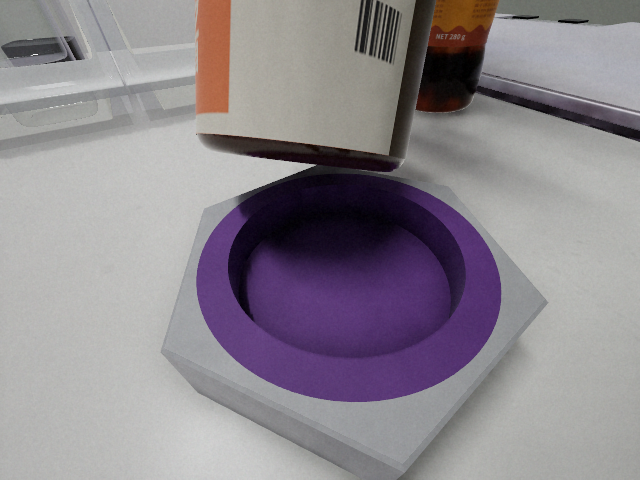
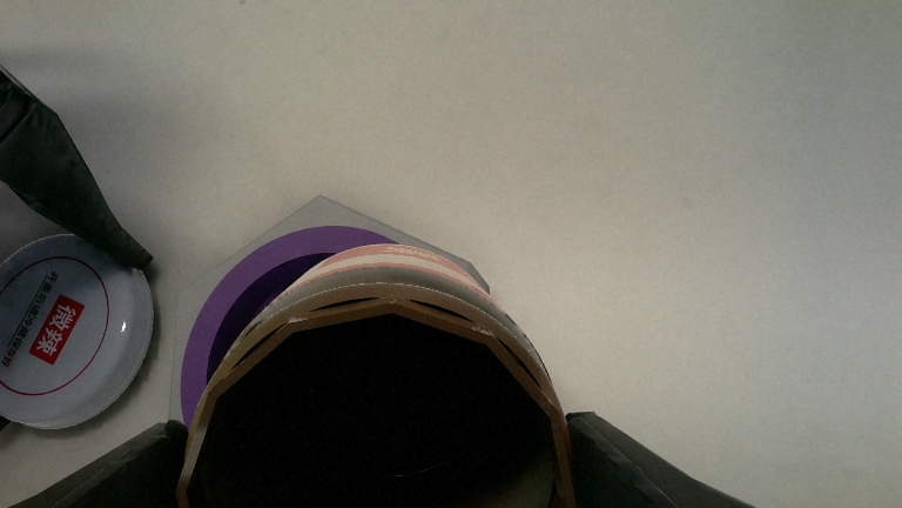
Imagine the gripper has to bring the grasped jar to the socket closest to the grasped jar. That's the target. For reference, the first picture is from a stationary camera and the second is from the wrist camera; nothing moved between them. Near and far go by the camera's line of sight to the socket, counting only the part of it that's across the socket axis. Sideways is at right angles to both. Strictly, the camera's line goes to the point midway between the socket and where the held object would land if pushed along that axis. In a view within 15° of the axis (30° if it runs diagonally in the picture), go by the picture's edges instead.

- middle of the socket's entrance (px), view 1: [343, 245]
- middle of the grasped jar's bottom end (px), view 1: [302, 162]
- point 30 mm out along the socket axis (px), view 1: [348, 146]
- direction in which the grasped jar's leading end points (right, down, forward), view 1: [-0.11, 0.96, 0.27]
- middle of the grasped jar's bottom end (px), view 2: [386, 366]
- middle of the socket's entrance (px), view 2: [315, 367]
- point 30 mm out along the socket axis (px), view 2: [266, 345]
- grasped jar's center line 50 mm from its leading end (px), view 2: [384, 417]
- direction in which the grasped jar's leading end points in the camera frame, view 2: [-0.06, -0.07, 1.00]
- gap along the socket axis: 0.0147 m
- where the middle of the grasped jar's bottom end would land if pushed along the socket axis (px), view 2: [404, 376]
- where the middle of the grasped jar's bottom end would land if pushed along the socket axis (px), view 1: [305, 200]
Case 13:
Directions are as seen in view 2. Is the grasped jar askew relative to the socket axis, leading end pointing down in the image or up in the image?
up
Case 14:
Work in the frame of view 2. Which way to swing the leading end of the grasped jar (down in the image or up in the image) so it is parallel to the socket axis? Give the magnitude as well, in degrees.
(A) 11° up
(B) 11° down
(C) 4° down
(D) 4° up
B
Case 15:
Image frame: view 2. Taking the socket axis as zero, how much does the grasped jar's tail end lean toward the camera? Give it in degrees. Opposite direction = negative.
26
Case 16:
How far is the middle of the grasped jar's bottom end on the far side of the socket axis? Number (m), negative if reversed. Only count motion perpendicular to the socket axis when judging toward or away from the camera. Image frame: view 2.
-0.0244
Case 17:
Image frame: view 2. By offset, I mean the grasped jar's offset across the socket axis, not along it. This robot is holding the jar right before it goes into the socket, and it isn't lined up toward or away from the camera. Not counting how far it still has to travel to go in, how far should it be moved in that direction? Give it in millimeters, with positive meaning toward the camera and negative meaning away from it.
-24.4 mm
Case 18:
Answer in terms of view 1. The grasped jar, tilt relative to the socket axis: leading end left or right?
left
